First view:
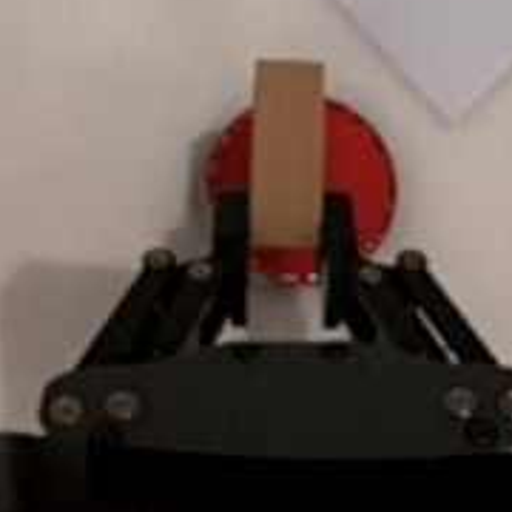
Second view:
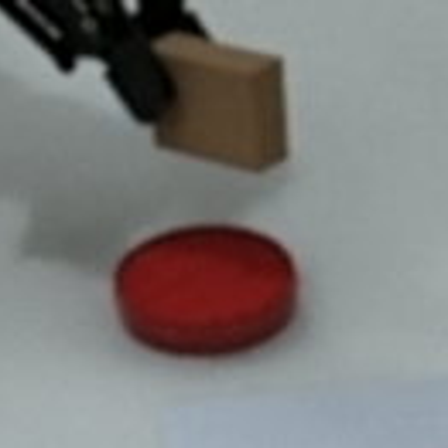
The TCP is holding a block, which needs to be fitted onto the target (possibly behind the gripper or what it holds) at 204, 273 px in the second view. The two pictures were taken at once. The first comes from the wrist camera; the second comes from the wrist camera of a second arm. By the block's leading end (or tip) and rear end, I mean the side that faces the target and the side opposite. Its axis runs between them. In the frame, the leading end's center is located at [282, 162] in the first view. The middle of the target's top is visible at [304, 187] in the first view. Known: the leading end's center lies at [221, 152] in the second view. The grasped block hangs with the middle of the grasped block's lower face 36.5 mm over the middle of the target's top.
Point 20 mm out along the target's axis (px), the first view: [315, 180]
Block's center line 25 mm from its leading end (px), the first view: [286, 154]
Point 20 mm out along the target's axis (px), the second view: [197, 216]
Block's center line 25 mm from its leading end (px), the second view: [213, 67]
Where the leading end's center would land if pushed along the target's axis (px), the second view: [232, 259]
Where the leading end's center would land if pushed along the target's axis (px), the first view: [266, 178]
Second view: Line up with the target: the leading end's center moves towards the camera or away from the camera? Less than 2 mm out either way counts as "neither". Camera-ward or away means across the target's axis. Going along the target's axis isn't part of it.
Towards
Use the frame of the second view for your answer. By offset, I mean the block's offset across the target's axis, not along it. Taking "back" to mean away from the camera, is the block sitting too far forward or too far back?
too far back
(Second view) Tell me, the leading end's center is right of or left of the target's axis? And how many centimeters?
Right, 1.0 cm
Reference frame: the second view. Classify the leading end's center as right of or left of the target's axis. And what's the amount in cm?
Right, 1.0 cm
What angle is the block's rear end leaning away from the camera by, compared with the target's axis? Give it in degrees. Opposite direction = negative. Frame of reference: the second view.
6.3
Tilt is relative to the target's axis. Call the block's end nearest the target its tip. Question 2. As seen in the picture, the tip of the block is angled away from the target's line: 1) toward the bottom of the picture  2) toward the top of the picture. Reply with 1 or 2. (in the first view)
2
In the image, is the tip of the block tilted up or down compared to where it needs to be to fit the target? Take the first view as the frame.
up
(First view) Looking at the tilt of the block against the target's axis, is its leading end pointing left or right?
Right
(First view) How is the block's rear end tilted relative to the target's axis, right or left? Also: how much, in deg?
Left, 5.3 degrees
